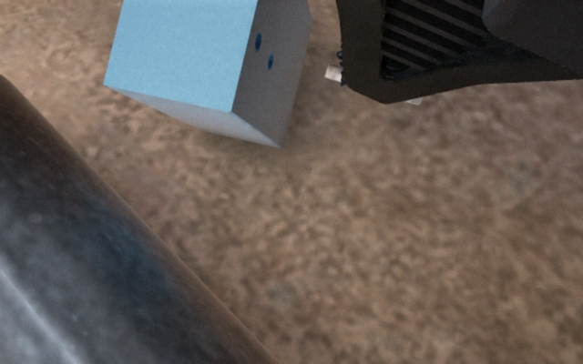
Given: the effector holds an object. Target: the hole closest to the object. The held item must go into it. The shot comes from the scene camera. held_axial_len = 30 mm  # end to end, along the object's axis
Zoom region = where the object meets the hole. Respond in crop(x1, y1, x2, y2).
crop(250, 0, 380, 130)
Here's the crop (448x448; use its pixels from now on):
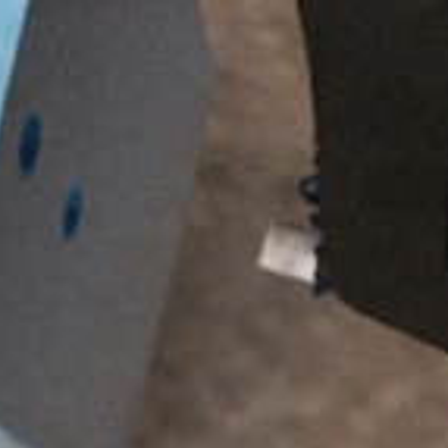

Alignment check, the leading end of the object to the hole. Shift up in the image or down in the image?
down

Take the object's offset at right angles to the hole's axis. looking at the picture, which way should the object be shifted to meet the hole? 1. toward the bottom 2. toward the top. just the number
1

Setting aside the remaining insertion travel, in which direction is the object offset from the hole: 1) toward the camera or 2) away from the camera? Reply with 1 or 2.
2

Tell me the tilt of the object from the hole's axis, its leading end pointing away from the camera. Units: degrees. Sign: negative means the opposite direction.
-7
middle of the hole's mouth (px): [72, 212]
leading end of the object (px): [263, 240]
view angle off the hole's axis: 76 deg
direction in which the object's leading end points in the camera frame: [-0.96, -0.29, 0.00]
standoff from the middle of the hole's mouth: 17 mm
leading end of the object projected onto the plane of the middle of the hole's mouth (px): [79, 204]
